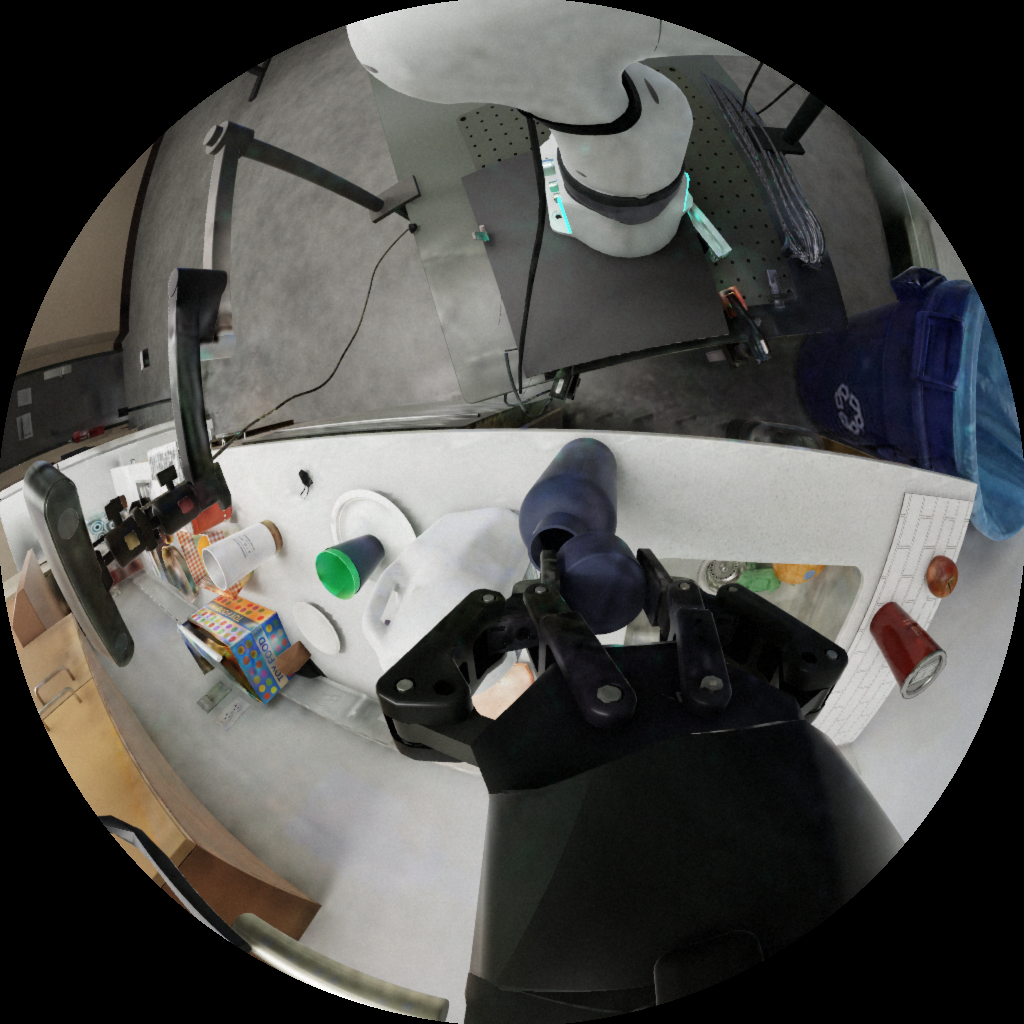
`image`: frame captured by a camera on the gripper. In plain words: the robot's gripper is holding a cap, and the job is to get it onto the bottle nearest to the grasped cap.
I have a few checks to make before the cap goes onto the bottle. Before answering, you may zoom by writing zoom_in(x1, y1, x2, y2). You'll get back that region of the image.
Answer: zoom_in(490, 420, 740, 670)
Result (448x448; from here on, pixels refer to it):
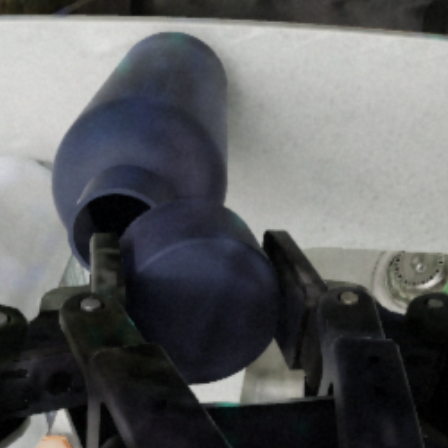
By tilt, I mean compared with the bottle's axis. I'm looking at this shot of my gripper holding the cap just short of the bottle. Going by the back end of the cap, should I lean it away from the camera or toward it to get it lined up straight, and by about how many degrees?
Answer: Away from the camera, 6.9°
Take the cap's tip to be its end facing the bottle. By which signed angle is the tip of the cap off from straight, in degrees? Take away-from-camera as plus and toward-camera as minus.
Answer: +6.9°
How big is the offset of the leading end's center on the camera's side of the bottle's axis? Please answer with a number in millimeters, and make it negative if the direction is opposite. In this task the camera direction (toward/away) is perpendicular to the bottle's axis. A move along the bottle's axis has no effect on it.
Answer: 14.1
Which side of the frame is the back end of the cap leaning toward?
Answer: Right
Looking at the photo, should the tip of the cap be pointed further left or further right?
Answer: It should be pointed further right.
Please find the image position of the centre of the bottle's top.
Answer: [119, 237]
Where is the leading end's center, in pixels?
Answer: [185, 268]
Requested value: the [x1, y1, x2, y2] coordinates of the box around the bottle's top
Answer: [67, 188, 172, 283]
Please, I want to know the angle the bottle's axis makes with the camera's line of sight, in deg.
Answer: 29.1°
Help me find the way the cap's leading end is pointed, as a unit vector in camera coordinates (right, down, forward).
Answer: [0.06, -0.29, 0.96]
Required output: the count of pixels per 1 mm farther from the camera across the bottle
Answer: 2.6
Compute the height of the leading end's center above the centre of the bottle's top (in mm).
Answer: 33.3 mm
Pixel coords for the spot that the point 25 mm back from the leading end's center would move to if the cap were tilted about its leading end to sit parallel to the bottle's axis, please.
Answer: [177, 318]
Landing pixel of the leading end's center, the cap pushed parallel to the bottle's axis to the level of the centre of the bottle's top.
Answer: [192, 217]
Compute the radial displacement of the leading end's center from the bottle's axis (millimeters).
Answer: 26.2 mm
